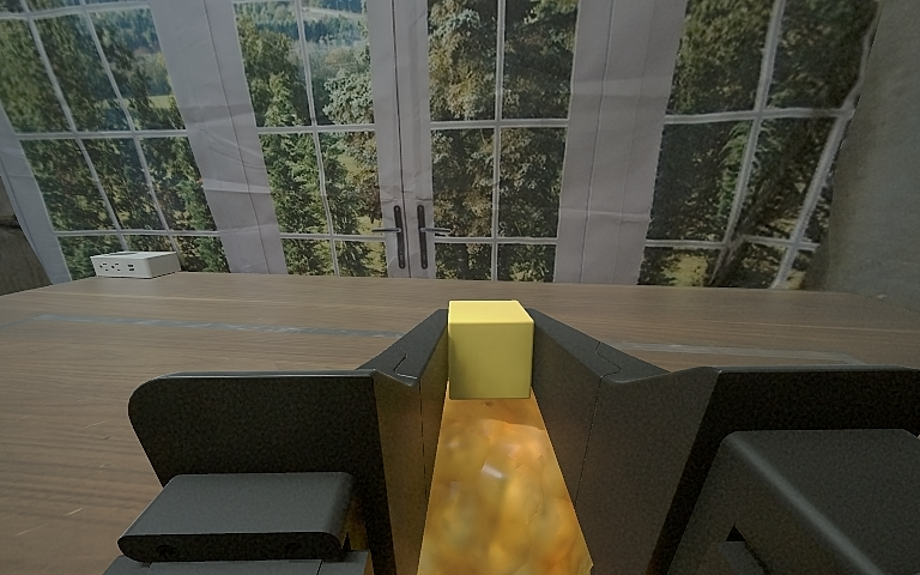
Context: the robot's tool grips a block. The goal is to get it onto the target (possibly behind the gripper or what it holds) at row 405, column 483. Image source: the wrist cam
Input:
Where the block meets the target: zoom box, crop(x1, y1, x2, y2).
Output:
crop(430, 260, 620, 450)
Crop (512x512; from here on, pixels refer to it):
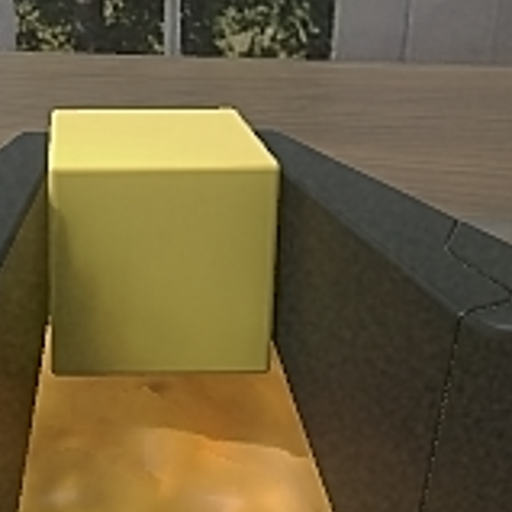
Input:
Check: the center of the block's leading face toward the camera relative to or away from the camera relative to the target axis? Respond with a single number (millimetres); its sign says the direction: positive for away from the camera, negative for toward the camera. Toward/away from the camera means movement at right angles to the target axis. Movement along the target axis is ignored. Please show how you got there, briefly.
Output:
Leading end at x=150, y=323, target at x=144, y=390
Gap along the axis ≈ 5.5 mm
Pushed straight on, it lands at x=149, y=361
Its miss has a component of 29.4 px away from the camera
Scale that way ≈ 5.09 px/mm
Offset = 29.4 / 5.09 = 5.8 mm
So: +5.8
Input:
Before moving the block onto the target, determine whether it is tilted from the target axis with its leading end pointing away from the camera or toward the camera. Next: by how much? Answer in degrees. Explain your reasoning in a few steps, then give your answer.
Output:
Leading end at x=150, y=323
20 mm back along its center line: x=152, y=170
If it were straight, that would be at x=152, y=175
The difference has a component of 6.2 px away from the camera
At about 3.38 px/mm, that's 6.2 / 3.38 = 1.8 mm
Its back end leans asin(1.8 / 20) = 5° that way, so its leading end points toward the camera
So: toward, 5°
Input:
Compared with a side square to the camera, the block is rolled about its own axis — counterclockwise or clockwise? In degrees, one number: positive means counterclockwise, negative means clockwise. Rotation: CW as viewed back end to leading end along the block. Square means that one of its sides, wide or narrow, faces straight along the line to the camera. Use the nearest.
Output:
+6
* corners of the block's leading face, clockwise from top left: x=53, y=280, x=230, y=279, x=271, y=376, x=50, y=378
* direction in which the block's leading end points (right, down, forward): [0.00, 0.98, 0.20]
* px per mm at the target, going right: 8.3
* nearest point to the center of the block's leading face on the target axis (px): x=144, y=350
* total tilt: 5°
